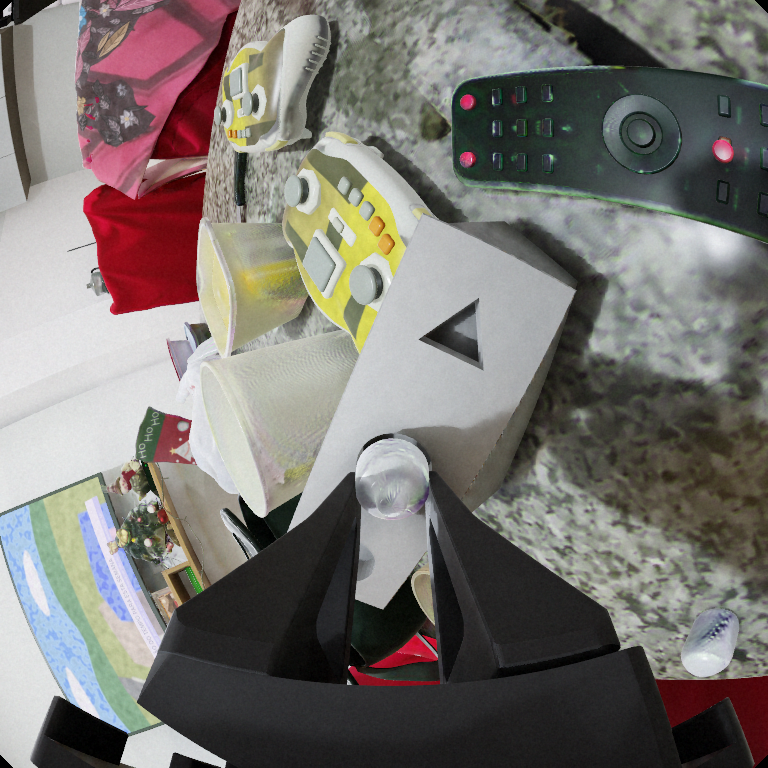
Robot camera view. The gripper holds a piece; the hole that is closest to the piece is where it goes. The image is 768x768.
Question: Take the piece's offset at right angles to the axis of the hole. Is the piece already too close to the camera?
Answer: Yes
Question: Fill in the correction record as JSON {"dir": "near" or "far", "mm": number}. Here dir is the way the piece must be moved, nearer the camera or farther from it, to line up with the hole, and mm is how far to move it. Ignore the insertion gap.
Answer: {"dir": "far", "mm": 2.7}
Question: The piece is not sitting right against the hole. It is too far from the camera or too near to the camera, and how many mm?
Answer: Too near to the camera, by 2.7 mm.
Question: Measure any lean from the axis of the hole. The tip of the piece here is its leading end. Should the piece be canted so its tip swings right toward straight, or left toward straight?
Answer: Right
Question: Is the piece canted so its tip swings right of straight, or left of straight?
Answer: Left
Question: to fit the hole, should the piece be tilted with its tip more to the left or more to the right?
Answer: right
